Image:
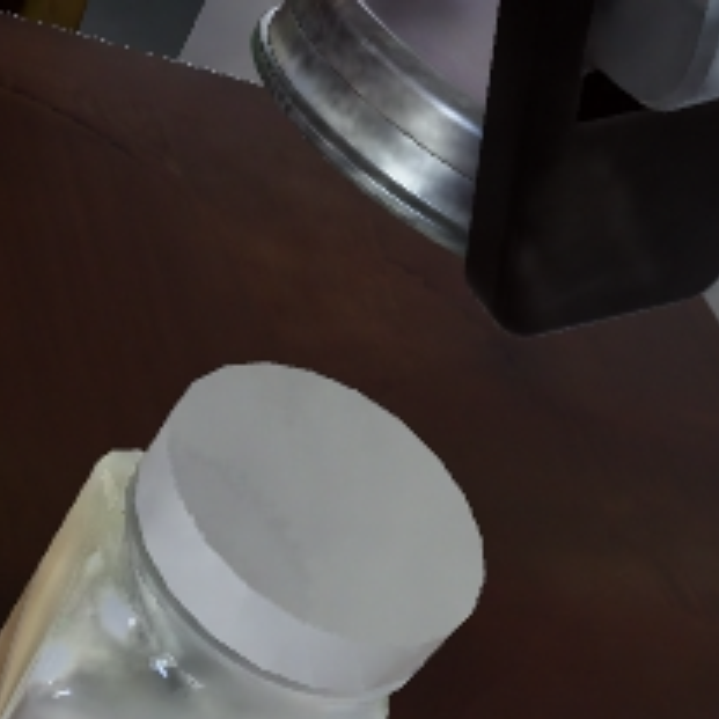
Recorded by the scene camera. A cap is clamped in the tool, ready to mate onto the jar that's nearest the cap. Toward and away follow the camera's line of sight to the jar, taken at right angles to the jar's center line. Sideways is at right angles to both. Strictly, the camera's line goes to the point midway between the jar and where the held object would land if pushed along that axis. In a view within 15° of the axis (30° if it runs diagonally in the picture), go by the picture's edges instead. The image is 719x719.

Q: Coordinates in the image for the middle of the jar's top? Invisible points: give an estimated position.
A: [332, 495]

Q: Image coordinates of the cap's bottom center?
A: [452, 156]

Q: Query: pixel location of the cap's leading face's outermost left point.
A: [261, 20]

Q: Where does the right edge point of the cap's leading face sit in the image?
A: [643, 292]

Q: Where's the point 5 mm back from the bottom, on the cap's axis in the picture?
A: [482, 112]

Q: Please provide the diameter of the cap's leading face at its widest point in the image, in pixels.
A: 468

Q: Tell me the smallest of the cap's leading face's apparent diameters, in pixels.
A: 150

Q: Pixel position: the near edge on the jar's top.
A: [263, 598]

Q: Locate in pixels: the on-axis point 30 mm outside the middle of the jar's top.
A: [491, 293]

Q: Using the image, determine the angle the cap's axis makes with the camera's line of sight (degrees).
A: 72.5

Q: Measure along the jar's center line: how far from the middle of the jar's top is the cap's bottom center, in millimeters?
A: 34.1 mm

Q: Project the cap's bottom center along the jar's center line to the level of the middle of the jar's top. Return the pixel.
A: [286, 396]

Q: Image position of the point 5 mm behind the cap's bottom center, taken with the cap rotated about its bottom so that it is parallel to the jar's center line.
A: [482, 114]

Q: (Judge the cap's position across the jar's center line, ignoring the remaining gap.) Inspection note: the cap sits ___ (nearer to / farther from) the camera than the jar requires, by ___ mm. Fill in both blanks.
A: Farther from, 9.4 mm

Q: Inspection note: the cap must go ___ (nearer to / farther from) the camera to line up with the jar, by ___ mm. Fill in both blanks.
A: Nearer to, 9.4 mm

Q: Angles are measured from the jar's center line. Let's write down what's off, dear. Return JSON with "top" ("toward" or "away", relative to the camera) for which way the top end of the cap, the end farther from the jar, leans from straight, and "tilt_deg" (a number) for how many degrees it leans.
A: {"top": "away", "tilt_deg": 6.6}

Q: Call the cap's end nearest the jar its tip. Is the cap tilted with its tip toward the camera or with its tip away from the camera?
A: It's tilted 6.6° with its tip toward the camera.
